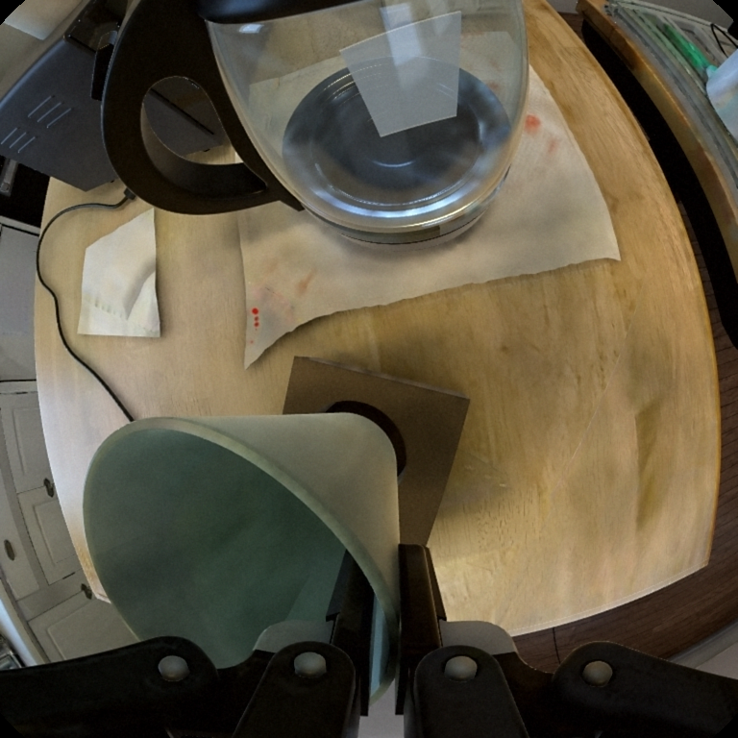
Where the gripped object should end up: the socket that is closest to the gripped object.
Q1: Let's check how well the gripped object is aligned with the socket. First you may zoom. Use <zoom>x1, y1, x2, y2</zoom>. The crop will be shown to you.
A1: <zoom>120, 260, 520, 660</zoom>
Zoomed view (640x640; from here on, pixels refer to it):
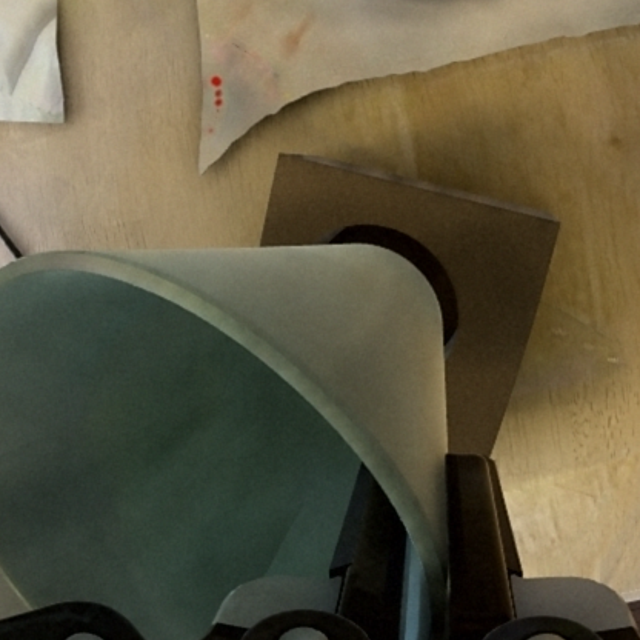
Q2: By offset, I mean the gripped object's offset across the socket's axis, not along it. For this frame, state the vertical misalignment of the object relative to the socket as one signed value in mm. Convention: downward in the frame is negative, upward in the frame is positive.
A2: +2.0 mm
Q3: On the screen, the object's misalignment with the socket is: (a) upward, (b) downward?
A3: (a) upward
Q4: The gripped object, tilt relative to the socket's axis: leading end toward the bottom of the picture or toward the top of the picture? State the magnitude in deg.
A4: Up, 1°
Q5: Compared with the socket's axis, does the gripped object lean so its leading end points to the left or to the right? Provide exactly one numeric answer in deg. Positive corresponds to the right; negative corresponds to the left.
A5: 0
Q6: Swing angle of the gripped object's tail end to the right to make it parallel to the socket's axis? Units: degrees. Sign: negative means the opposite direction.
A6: 0
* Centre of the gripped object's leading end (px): (362, 322)
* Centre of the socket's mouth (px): (367, 313)
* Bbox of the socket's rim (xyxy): [283, 224, 458, 396]
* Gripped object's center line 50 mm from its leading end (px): (311, 376)
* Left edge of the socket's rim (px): (283, 308)
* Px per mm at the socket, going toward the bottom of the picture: 2.6
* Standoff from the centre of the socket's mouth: 19.5 mm
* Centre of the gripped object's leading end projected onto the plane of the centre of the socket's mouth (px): (375, 309)
